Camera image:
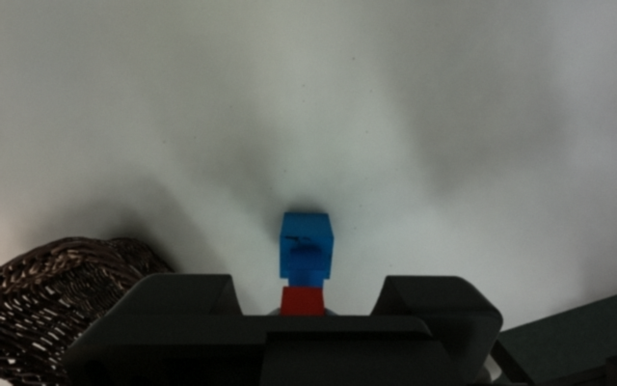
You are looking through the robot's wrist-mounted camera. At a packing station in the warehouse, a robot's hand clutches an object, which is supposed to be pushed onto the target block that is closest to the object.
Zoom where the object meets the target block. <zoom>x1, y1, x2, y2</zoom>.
<zoom>250, 230, 350, 330</zoom>
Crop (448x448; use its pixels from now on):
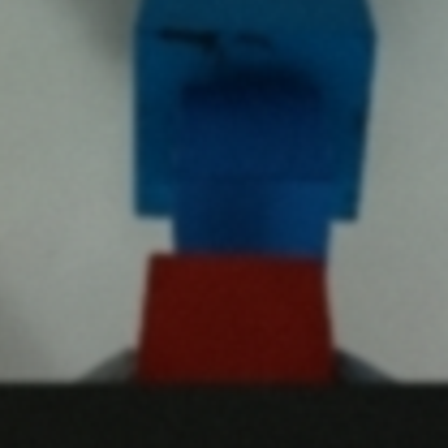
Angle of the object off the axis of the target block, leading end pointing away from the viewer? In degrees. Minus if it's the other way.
3.5
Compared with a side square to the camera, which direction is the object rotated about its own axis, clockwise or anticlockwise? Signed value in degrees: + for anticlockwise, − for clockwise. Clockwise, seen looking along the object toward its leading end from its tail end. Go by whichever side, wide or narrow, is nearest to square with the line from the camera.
-2.8
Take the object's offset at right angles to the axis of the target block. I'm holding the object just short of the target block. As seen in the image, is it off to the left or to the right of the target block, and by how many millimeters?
To the left, 3 mm
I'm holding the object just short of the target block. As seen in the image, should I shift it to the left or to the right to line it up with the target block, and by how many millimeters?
To the right, 3 mm
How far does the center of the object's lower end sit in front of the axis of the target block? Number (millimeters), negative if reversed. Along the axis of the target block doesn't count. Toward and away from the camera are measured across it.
0
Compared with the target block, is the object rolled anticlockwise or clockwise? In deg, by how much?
clockwise, 1.9°
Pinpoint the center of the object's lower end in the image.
(232, 324)
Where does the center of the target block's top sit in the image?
(251, 242)
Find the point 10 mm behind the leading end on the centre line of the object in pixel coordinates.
(231, 374)
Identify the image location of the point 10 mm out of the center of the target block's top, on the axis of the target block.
(251, 285)
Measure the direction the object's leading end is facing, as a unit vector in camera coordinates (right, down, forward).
[-0.03, -0.29, 0.96]
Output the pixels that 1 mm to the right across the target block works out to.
5.4
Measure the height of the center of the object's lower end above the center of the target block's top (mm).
18 mm
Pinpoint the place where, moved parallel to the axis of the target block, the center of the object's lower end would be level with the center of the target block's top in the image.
(233, 240)
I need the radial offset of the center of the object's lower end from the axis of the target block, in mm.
3 mm
